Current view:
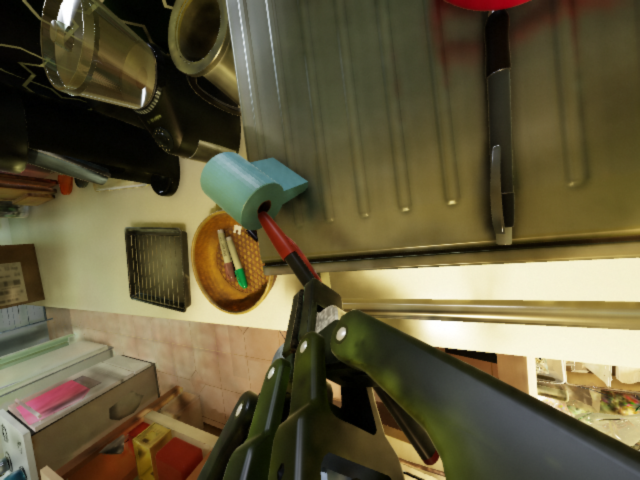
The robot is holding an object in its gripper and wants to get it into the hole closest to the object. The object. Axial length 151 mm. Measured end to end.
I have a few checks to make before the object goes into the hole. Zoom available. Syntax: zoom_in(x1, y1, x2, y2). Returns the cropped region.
zoom_in(230, 160, 330, 260)
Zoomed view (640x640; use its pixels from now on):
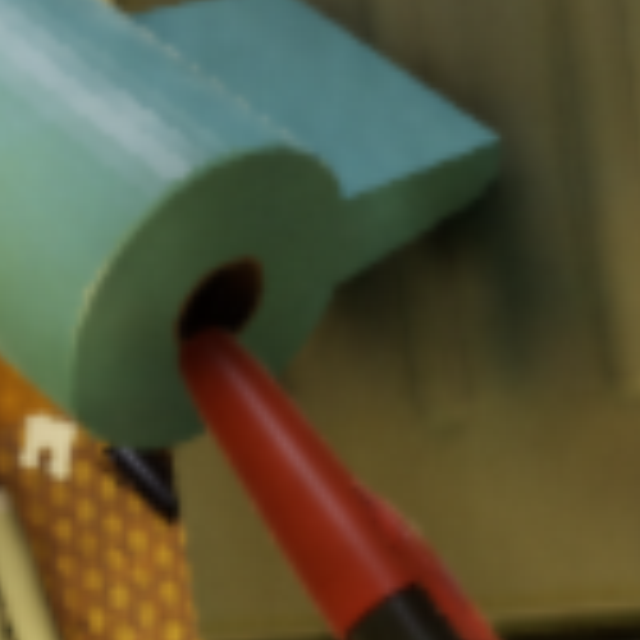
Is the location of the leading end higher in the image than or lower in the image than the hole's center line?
lower
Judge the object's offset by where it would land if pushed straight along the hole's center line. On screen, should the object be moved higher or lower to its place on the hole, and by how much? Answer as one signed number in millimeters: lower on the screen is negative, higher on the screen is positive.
+4.7 mm
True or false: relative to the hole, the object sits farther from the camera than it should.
False
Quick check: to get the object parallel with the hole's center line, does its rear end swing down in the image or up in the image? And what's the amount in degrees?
up, 13°
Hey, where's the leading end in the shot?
(202, 349)
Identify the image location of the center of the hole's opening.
(221, 307)
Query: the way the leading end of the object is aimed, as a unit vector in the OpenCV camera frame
[-0.59, -0.74, 0.33]
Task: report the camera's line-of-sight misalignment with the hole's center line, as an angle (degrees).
57°
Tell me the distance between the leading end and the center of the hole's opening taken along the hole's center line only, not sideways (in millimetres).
3.1 mm
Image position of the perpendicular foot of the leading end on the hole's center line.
(241, 323)
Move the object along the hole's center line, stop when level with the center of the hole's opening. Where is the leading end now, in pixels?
(182, 332)
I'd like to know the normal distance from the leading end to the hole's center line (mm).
5.3 mm
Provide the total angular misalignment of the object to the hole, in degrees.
14°
